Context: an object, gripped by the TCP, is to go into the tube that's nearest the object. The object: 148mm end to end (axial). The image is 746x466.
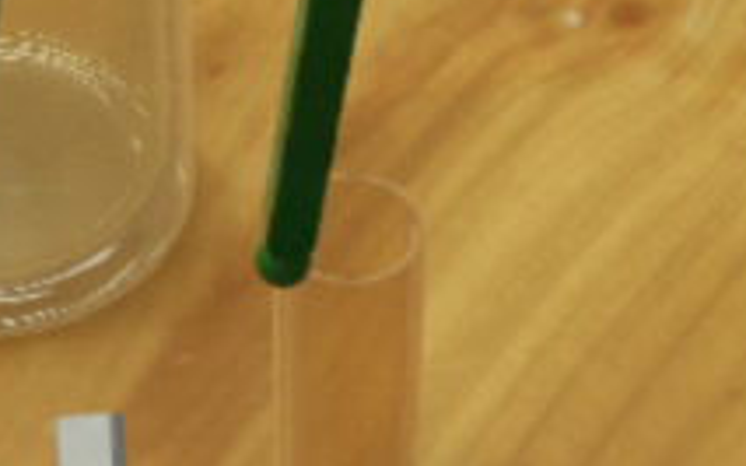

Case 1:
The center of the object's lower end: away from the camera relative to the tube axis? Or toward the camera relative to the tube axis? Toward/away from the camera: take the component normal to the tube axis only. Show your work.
Leading end at [280, 277], tube at [350, 228]
Gap along the axis ≈ 2.1 mm
Pushed straight in, it lands at [280, 294]
Its miss has a component of 66.2 px toward the camera
Scale that way ≈ 9.27 px/mm
Offset = 66.2 / 9.27 = 7.1 mm
=> Toward
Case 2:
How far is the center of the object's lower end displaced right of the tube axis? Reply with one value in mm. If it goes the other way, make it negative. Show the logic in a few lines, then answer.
Leading end at [280, 277], tube at [350, 228]
Gap along the axis ≈ 2.1 mm
Pushed straight in, it lands at [280, 294]
Its miss has a component of 69.7 px left
Scale that way ≈ 12.41 px/mm
Offset = 69.7 / 12.41 = 5.6 mm
=> -5.6
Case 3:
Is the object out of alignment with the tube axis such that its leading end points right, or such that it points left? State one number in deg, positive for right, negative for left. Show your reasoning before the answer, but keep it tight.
Leading end at [280, 277]
30 mm back along its center line: [325, 28]
If it were straight, that would be at [279, 6]
The difference has a component of 46.2 px right
At about 13.64 px/mm, that's 46.2 / 13.64 = 3.4 mm
Its back end leans asin(3.4 / 30) = 7° that way, so its leading end points left
=> -7
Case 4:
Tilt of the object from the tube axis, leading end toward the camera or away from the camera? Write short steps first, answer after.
Leading end at [280, 277]
30 mm back along its center line: [325, 28]
If it were straight, that would be at [279, 6]
The difference has a component of 19.0 px toward the camera
At about 9.54 px/mm, that's 19.0 / 9.54 = 2.0 mm
Its back end leans asin(2.0 / 30) = 4° that way, so its leading end points away from the camera
=> Away
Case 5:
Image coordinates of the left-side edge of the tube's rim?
[284, 228]
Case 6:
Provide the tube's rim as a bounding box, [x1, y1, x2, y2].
[284, 180, 415, 277]
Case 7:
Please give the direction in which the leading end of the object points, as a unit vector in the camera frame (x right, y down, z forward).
[-0.11, 0.64, 0.76]
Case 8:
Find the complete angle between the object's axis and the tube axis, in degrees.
8°
